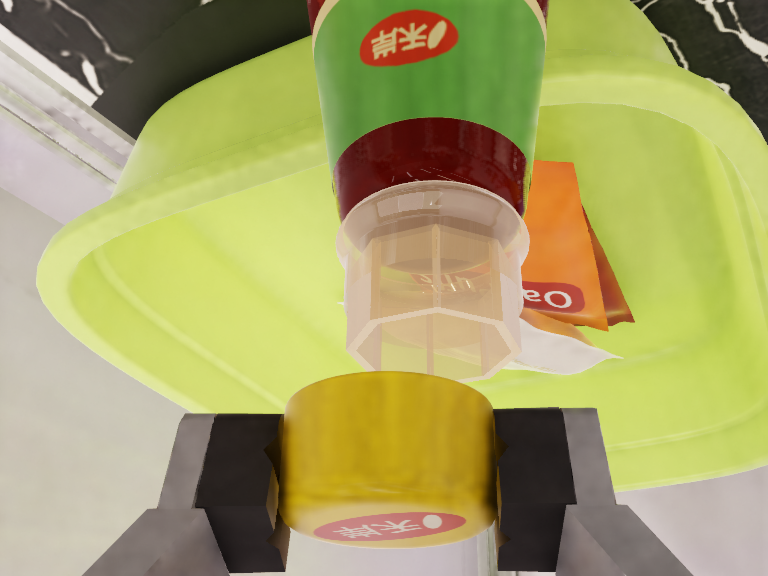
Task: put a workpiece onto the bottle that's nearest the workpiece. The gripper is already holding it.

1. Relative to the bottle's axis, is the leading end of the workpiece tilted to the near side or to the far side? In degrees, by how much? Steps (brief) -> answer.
Leading end at (389, 413)
10 mm back along its center line: (388, 478)
If it were straight, that would be at (388, 477)
The difference has a component of 0.5 px to the far side
At about 2.31 px/mm, that's 0.5 / 2.31 = 0.2 mm
Its tail end leans asin(0.2 / 10) = 1° that way, so its leading end points to the near side
So: Near side, 1°
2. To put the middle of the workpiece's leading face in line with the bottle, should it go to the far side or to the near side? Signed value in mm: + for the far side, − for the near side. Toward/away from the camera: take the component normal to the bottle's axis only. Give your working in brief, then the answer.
Leading end at (389, 413), bottle at (434, 351)
Gap along the axis ≈ 6.9 mm
Pushed straight on, it lands at (389, 371)
Its miss has a component of 20.1 px to the far side
Scale that way ≈ 2.99 px/mm
Offset = 20.1 / 2.99 = 6.7 mm
So: -6.7
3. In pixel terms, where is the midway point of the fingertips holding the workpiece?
(390, 427)
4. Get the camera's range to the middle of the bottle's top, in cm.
12.3 cm
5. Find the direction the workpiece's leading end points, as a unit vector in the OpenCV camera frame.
[0.01, -0.86, 0.50]
